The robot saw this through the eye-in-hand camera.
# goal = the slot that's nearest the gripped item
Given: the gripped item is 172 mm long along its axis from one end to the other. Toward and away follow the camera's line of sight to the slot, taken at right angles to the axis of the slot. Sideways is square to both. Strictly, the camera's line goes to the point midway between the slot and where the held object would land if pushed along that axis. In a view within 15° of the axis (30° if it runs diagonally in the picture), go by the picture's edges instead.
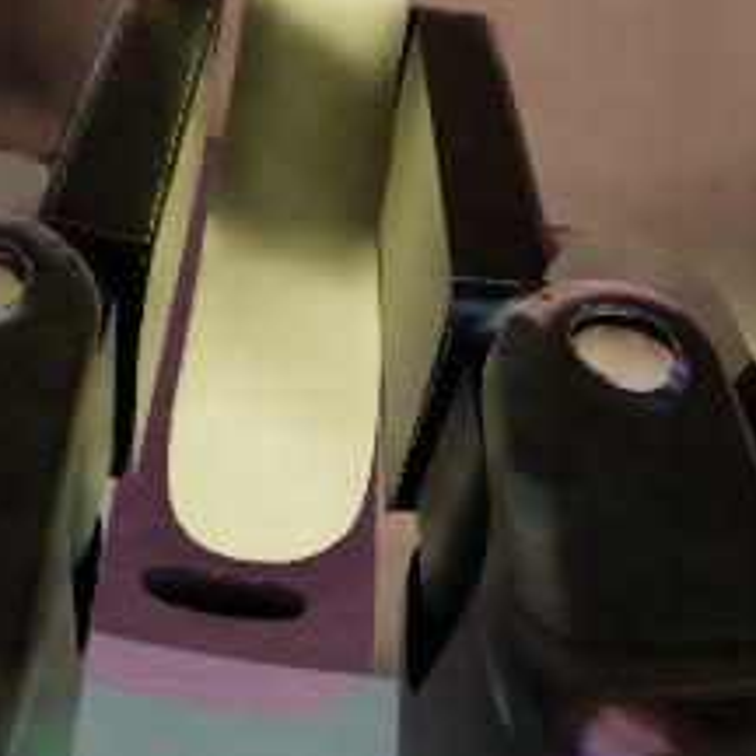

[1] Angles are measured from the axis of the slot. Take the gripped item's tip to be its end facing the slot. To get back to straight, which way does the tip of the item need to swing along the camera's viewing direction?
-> Away from the camera

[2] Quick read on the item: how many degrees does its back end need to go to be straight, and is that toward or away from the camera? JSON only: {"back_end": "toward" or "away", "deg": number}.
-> {"back_end": "toward", "deg": 4}

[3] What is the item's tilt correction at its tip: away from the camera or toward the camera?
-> The tip needs 4° away from the camera.

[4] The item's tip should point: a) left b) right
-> a

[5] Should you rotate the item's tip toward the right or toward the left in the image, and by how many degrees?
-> Toward the left, 15°

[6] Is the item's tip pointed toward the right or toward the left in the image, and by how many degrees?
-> Toward the right, 15°
